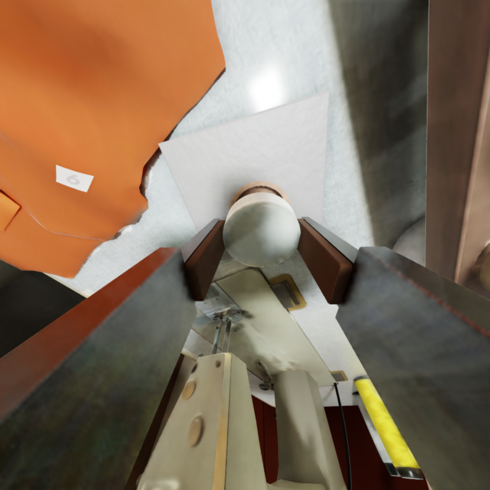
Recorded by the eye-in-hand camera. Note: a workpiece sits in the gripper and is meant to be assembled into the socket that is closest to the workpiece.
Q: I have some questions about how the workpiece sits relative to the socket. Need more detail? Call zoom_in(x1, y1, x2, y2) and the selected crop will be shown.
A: zoom_in(190, 160, 320, 290)
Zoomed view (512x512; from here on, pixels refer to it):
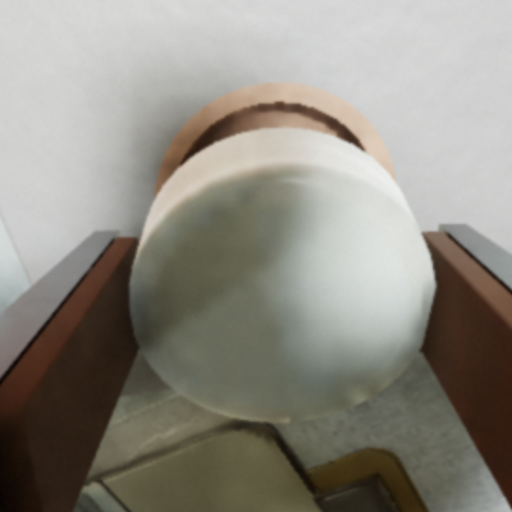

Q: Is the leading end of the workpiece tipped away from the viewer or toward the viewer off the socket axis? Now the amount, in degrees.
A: toward, 6°

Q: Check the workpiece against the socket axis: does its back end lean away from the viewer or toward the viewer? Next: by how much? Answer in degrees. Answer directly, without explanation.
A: away, 6°

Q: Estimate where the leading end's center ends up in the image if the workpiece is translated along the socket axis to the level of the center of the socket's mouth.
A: [270, 192]

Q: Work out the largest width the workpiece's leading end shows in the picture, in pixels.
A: 268 px

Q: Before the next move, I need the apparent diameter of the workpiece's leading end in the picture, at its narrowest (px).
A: 231 px

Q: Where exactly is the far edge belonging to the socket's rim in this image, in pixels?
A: [280, 301]

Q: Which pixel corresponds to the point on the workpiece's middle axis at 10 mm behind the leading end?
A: [277, 295]

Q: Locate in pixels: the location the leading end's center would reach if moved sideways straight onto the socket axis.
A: [279, 282]

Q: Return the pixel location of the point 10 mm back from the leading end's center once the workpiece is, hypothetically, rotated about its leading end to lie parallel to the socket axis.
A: [277, 288]

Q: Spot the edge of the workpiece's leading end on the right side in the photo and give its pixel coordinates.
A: [411, 246]

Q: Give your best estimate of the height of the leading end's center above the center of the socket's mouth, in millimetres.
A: 32 mm

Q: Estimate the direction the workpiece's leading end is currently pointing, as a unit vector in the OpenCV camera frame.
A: [0.04, -0.62, 0.78]

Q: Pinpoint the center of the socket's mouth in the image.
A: [273, 212]

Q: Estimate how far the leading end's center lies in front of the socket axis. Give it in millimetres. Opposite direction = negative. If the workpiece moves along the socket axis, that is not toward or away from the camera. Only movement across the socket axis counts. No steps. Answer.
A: 4

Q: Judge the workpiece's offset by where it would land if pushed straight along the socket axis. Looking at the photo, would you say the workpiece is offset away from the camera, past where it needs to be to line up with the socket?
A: No

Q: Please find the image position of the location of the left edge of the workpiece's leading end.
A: [145, 270]

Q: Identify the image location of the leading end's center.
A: [275, 258]
